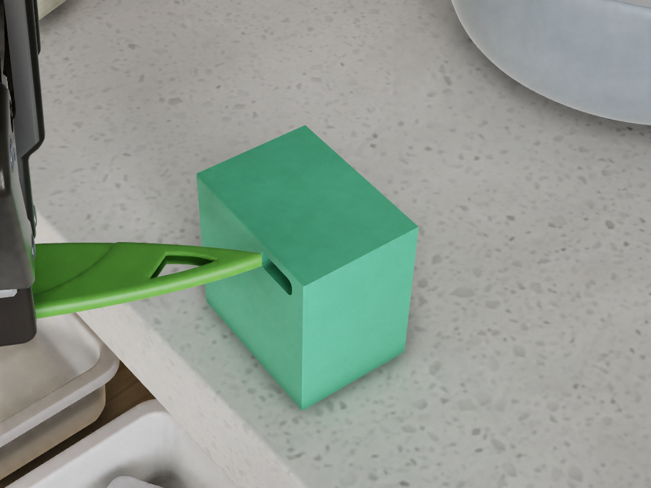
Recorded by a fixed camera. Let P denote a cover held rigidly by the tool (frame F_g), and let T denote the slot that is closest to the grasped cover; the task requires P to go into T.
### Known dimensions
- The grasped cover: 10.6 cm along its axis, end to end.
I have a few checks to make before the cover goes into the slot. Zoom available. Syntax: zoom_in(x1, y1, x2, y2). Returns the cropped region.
zoom_in(60, 40, 360, 340)
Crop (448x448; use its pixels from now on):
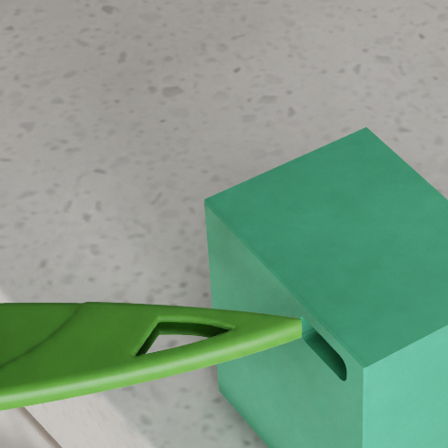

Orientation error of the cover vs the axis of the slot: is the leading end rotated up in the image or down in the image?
down

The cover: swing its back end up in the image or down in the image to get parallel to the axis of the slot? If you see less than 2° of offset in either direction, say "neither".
down

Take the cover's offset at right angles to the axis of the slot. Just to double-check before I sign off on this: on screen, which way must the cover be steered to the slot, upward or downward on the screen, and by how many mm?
Downward, 5.1 mm

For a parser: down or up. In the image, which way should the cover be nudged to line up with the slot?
down

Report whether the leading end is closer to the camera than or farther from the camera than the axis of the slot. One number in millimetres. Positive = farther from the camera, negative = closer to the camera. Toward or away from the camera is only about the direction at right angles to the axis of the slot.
-9.3

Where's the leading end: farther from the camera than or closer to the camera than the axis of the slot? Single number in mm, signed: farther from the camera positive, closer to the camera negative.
-9.3

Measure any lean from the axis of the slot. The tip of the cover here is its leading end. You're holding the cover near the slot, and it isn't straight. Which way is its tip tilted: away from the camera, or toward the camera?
toward

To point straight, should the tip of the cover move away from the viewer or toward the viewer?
away

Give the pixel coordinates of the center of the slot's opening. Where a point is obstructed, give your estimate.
x=322, y=348

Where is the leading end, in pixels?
x=301, y=328

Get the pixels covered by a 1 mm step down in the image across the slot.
5.4

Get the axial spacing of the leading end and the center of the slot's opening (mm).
5.8 mm

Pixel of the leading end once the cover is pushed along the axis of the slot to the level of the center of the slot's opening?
x=327, y=315

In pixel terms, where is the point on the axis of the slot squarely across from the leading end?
x=296, y=361
